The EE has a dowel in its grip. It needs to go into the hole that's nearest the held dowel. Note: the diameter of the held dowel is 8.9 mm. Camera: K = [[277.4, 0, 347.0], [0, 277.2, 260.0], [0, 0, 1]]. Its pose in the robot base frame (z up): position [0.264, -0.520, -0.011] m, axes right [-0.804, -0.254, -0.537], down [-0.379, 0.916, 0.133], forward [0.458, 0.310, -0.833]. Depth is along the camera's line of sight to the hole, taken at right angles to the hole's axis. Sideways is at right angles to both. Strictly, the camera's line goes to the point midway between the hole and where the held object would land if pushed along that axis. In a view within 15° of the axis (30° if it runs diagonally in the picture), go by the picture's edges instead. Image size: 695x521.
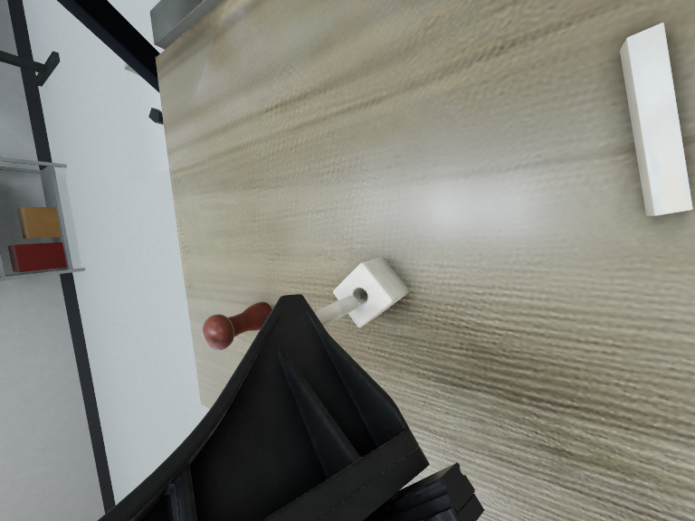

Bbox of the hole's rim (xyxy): [352, 287, 367, 304]
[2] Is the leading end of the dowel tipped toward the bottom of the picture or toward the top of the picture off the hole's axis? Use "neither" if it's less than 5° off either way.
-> neither
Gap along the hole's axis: 2.6 mm
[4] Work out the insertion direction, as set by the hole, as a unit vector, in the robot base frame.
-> [0.00, 0.00, -1.00]
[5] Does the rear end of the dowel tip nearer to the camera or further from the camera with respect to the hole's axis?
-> Further
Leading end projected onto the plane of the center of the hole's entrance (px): (354, 301)
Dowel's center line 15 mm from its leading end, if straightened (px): (337, 309)
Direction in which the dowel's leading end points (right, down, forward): [0.61, -0.18, 0.77]
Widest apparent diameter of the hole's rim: 17 px
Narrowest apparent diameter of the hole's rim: 14 px
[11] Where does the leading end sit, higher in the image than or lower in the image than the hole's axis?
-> Lower
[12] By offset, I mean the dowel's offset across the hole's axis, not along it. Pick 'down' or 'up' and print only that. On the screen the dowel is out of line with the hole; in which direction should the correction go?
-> up
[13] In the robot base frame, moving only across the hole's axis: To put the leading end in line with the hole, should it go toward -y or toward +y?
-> -y
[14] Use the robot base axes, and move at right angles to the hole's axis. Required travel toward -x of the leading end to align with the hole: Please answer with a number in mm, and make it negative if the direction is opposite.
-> 2.4
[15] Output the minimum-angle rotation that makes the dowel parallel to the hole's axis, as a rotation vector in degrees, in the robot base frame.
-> [5, -4, 0]
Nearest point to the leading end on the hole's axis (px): (357, 297)
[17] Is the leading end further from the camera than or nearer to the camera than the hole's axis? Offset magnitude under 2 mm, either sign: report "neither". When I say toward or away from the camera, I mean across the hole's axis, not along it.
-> Further
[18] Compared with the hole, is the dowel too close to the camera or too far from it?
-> Too far
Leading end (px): (352, 302)
